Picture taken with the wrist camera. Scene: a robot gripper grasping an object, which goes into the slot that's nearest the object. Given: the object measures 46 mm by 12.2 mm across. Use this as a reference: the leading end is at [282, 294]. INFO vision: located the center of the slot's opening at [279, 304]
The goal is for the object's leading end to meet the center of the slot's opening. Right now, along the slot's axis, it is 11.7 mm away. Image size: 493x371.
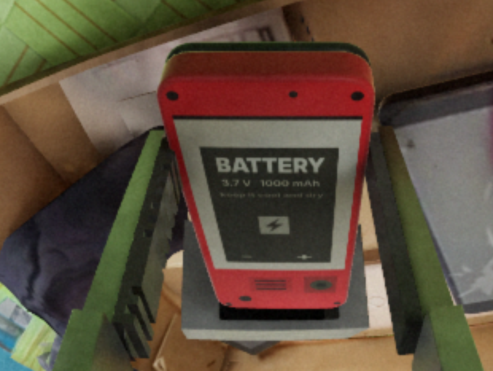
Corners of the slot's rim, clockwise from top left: [218, 287], [337, 287], [339, 319], [218, 320]
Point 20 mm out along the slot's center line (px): [285, 295]
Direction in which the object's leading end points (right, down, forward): [-0.03, 0.75, 0.66]
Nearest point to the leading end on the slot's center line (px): [282, 299]
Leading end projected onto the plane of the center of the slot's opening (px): [279, 300]
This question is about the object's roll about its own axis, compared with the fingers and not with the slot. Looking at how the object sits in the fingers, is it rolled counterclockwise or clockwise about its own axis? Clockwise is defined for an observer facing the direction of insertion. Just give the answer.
Clockwise
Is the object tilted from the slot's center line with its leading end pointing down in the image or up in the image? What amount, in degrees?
Down, 14°
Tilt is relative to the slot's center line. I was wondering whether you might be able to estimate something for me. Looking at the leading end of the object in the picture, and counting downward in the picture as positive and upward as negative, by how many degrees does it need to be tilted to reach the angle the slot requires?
-14°
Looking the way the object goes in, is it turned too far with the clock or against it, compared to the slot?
With it
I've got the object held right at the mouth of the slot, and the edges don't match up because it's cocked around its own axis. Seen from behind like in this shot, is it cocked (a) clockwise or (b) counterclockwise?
a
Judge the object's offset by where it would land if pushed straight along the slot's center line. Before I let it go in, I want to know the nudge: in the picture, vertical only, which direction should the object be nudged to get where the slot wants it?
Down
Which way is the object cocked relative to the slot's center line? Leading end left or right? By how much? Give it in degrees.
Right, 9°
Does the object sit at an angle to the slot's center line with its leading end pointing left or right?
Right
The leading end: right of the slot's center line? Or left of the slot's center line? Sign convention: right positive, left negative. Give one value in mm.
-0.1
